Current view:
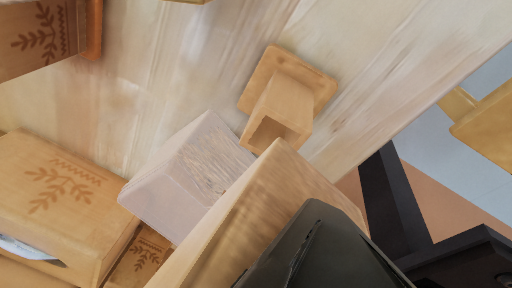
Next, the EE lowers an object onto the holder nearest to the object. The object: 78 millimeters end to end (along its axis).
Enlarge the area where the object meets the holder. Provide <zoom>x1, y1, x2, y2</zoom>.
<zoom>160, 48, 400, 288</zoom>
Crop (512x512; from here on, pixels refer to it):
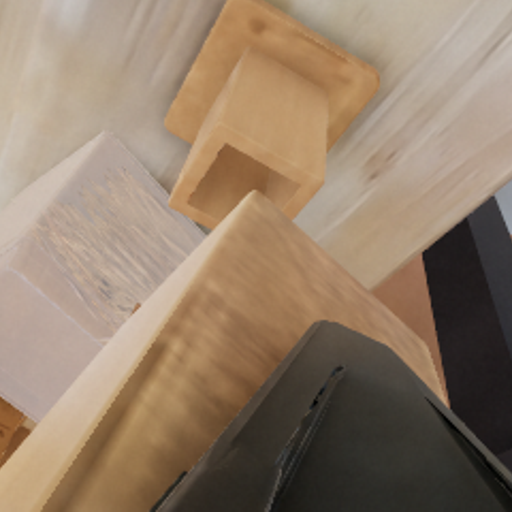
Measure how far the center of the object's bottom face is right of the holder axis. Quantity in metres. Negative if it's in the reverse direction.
0.011
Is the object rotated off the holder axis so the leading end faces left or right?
right
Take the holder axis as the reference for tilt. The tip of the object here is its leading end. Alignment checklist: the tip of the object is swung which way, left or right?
right
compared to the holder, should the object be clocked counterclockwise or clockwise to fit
counterclockwise
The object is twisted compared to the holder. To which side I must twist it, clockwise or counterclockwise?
Counterclockwise
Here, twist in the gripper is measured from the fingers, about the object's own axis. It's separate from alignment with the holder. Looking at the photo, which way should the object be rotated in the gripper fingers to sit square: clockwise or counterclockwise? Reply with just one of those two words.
counterclockwise
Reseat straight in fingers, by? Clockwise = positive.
-7°
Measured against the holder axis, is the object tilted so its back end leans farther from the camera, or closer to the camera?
closer
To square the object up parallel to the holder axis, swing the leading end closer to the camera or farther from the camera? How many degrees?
closer, 22 degrees
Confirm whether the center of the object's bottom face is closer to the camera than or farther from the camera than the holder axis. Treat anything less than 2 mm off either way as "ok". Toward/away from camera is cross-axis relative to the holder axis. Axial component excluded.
ok
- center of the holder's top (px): (241, 195)
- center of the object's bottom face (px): (262, 337)
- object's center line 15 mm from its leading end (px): (251, 380)
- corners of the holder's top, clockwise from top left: (217, 119), (328, 182), (261, 258), (164, 206)
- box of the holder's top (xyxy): [164, 119, 328, 258]
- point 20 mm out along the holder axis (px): (228, 245)
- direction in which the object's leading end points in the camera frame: [0.23, -0.24, 0.94]
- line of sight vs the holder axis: 37 degrees
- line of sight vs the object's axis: 29 degrees
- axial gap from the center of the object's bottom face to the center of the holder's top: 0.043 m
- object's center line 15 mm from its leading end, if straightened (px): (252, 406)
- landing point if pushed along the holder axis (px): (282, 205)
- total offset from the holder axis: 0.011 m
